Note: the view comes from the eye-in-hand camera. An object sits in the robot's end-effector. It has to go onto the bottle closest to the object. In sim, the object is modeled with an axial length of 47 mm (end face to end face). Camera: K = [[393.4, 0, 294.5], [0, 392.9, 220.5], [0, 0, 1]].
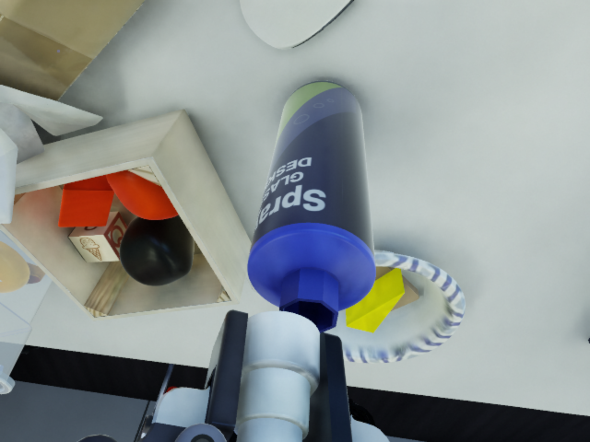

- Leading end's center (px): (279, 335)
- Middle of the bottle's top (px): (308, 317)
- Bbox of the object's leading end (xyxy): [238, 309, 319, 356]
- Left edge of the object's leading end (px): (238, 332)
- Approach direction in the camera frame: [0.08, -0.65, 0.75]
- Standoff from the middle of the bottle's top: 9.6 mm
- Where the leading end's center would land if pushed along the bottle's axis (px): (282, 311)
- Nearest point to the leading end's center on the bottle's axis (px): (306, 341)
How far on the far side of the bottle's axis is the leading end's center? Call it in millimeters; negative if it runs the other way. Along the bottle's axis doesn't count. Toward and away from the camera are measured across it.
-2.0
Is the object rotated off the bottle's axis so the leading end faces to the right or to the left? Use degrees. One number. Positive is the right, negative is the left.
-2
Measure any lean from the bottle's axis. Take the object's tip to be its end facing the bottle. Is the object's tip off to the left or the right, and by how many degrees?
The left, 2°
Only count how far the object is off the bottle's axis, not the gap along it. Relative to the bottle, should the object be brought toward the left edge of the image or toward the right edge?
It should be brought toward the right edge.
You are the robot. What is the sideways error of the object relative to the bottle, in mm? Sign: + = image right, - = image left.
-9.4 mm
